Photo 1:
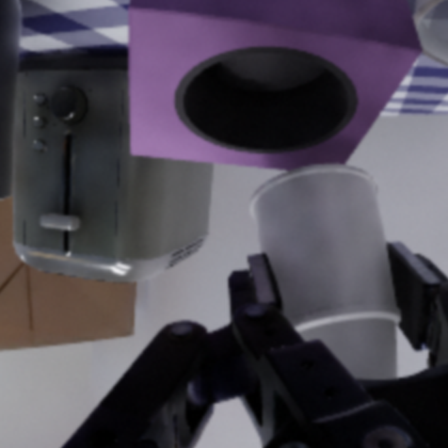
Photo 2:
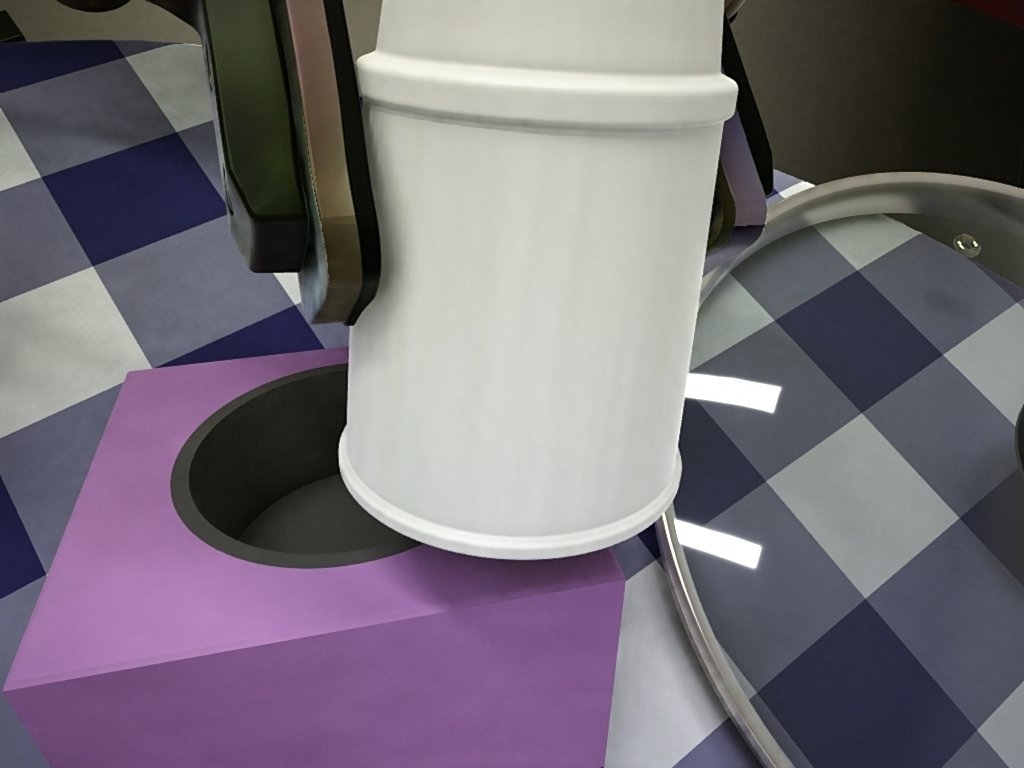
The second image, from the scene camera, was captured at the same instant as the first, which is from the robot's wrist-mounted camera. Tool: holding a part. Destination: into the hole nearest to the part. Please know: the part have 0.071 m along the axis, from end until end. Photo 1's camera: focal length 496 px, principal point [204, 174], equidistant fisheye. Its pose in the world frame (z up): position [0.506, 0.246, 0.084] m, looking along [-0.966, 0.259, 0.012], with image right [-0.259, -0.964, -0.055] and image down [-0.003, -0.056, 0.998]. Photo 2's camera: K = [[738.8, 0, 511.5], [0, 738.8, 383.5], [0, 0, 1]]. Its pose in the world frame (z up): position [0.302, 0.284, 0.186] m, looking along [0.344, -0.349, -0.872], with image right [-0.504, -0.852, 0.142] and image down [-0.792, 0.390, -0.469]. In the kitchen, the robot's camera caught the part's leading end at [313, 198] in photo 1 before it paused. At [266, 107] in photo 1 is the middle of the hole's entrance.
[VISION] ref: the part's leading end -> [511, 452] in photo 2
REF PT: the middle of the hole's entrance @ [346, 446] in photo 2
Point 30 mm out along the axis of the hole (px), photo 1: [267, 193]
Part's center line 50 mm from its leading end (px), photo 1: [337, 336]
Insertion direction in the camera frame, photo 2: [0.01, 0.83, 0.56]
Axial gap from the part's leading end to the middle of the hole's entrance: 16.2 mm
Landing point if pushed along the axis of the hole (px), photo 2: [511, 537]
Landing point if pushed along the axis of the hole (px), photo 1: [311, 159]

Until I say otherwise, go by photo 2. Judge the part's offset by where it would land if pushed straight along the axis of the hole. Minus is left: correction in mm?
-24.9 mm

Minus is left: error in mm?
24.9 mm

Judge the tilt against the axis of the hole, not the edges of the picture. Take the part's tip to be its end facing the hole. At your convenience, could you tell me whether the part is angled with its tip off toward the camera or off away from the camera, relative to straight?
Toward

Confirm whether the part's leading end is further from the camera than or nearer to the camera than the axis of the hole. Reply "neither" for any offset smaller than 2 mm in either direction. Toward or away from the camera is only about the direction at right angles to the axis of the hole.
Nearer

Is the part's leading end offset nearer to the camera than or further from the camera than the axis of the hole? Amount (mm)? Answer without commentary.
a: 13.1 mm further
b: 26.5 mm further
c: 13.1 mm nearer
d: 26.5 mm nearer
d

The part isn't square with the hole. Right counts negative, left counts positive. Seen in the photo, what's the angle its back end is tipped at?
-5°

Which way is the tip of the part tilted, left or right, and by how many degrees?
Left, 5 degrees

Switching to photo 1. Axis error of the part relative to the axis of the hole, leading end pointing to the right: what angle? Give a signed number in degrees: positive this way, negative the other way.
-7

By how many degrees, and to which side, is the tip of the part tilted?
7° to the left
